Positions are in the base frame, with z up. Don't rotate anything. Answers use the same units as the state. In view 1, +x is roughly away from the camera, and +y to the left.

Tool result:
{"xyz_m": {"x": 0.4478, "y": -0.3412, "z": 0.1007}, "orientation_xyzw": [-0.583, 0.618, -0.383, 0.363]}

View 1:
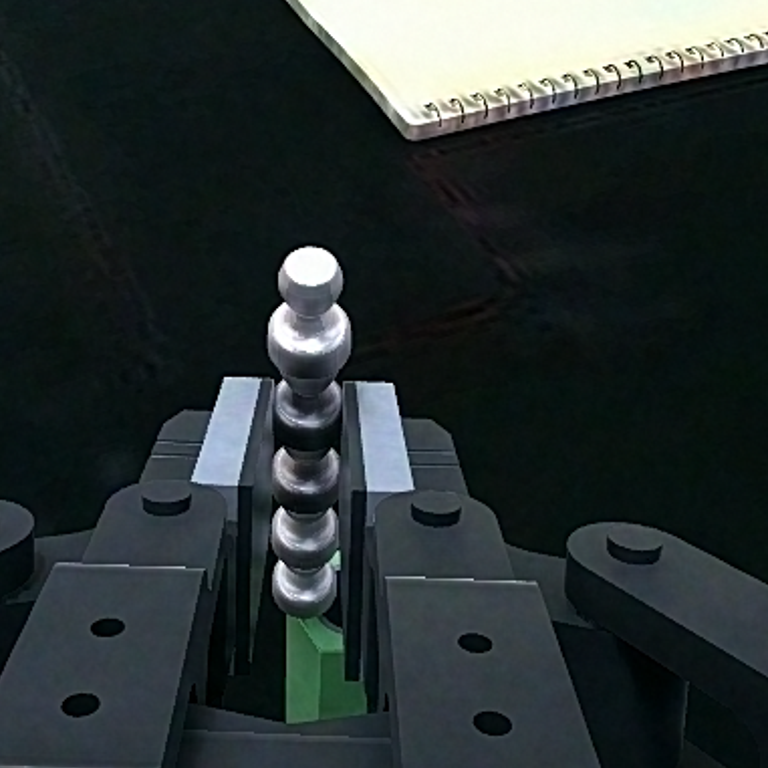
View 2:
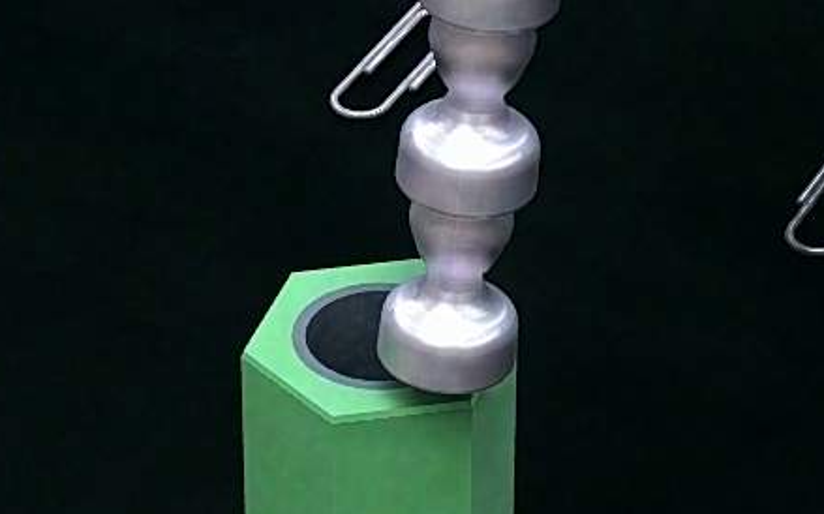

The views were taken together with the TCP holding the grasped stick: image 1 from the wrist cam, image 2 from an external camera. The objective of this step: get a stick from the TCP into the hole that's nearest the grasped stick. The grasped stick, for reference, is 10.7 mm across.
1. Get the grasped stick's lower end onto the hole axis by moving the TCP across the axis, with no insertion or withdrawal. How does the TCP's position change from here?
{"x": -0.0001, "y": -0.0080, "z": 0.0000}
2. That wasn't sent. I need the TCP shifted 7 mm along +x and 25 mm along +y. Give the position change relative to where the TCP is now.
{"x": 0.0070, "y": 0.0250, "z": 0.0000}
